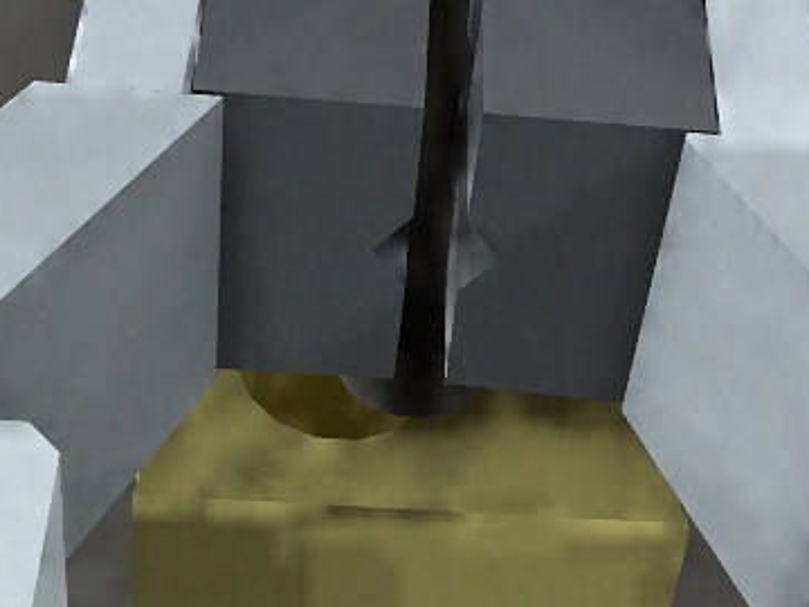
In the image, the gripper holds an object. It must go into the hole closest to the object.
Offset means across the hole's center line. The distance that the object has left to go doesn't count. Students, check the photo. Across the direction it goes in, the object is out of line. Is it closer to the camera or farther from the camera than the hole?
Closer

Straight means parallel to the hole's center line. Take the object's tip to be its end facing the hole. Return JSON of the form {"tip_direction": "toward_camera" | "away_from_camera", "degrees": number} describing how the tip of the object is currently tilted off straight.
{"tip_direction": "toward_camera", "degrees": 8}

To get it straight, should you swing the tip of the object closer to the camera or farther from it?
farther

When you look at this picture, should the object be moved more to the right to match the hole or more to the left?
left

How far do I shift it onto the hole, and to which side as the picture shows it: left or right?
3.8 mm to the left
